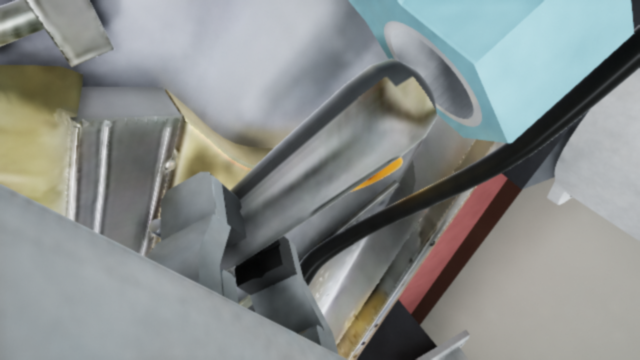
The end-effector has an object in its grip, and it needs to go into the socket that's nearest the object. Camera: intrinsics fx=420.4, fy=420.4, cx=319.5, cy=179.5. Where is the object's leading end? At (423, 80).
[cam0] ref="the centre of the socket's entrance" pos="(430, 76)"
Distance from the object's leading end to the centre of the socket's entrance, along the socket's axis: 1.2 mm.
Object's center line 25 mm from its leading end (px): (358, 131)
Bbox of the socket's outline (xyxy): [391, 30, 473, 119]
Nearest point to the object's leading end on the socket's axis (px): (427, 79)
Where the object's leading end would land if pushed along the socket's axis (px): (426, 77)
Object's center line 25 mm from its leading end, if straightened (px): (363, 136)
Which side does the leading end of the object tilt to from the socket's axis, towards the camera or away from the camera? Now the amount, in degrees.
5° towards
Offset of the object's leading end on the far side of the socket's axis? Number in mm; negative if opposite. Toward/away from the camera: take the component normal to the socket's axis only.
3.7
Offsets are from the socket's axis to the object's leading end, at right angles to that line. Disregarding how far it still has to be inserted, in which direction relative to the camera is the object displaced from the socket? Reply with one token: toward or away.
away
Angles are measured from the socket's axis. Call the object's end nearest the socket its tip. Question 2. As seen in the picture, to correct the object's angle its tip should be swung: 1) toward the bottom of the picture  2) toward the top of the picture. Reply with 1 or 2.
2
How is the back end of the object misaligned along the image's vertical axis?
Tilted up
